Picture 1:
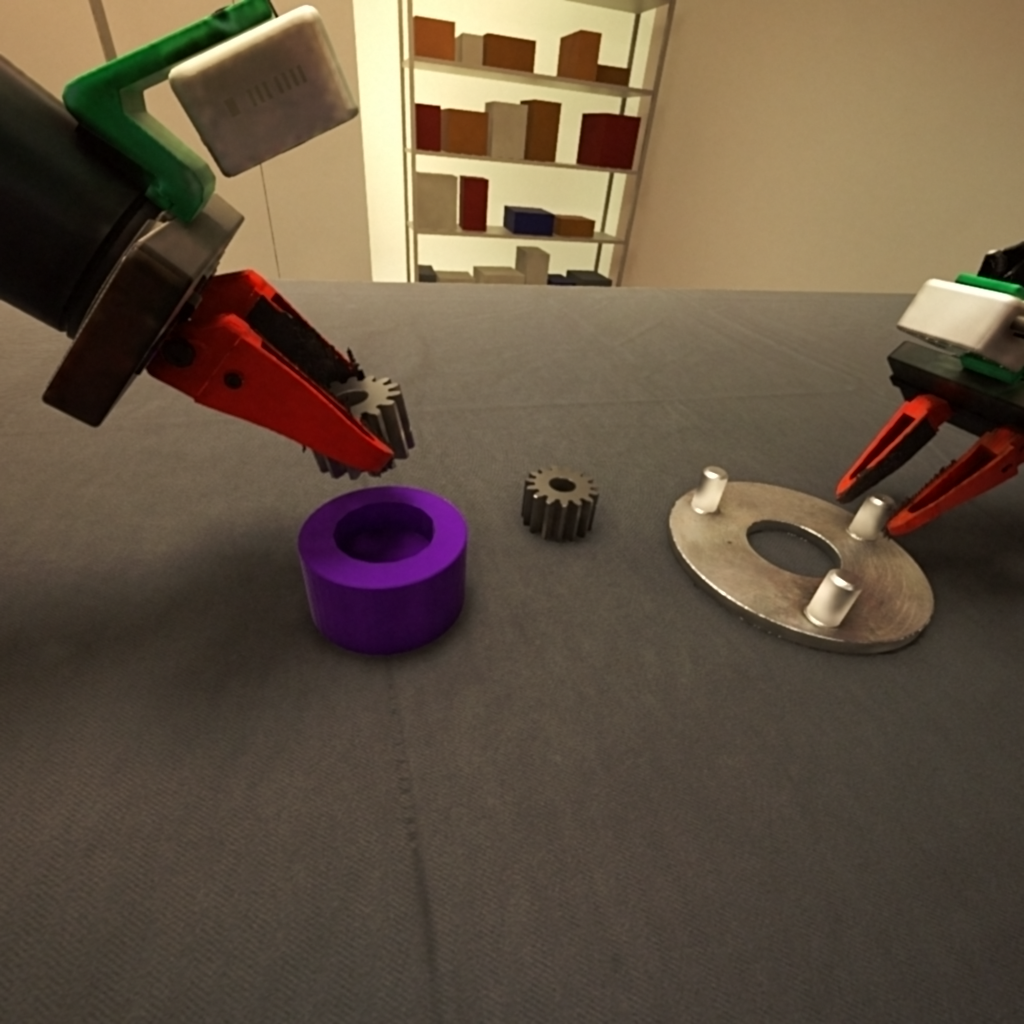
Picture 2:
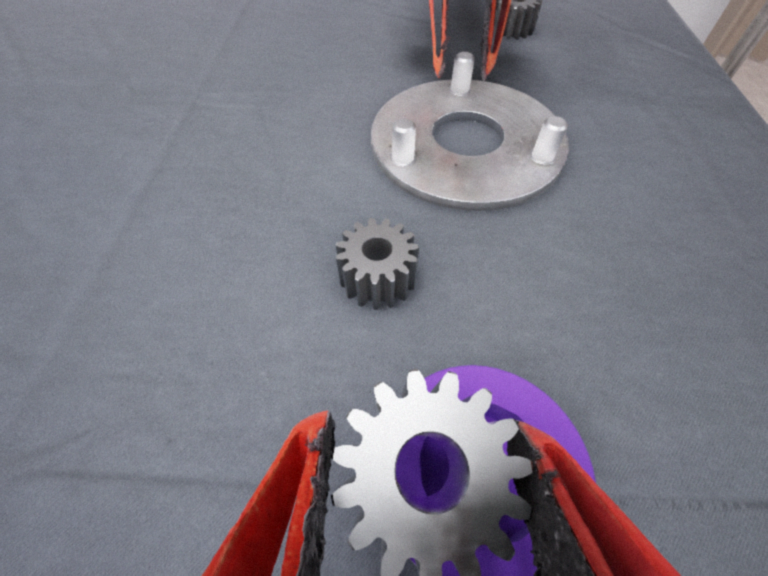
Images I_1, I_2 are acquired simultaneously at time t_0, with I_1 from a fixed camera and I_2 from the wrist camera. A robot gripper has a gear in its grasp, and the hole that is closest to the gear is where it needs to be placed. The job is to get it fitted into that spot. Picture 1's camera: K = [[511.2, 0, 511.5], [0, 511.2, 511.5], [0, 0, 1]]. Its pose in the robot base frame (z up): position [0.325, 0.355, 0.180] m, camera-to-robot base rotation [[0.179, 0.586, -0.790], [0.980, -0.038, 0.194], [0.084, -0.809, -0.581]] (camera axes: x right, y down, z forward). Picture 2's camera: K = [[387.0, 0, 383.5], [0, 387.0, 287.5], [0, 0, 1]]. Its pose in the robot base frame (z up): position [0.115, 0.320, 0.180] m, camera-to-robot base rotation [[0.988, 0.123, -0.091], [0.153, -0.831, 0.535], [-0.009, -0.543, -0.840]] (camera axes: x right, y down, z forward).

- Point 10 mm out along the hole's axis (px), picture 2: (491,462)
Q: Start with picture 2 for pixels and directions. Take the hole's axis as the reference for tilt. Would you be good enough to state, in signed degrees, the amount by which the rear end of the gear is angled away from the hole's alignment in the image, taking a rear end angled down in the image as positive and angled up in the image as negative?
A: +11°
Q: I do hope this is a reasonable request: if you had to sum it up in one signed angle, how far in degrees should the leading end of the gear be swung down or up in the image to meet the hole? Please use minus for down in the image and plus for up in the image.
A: -11°
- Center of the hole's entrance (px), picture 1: (385,530)
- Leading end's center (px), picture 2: (421,465)
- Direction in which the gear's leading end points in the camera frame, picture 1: [0.09, 0.77, 0.64]
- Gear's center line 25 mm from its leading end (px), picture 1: (349,399)
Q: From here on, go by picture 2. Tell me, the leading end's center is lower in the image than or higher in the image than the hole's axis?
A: Lower
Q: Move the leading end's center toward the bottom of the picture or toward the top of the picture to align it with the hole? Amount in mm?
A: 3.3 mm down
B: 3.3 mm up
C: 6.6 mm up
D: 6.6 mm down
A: B
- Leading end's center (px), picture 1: (366,451)
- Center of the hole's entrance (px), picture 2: (485,467)
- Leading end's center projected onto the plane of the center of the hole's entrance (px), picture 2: (415,478)
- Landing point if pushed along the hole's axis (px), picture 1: (371,501)
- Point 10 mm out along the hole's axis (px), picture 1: (383,511)
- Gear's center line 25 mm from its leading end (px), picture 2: (431,471)
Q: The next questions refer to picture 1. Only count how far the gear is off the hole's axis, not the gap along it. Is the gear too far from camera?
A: Yes
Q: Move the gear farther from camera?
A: No
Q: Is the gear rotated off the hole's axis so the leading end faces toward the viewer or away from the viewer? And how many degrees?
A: Away, 1°
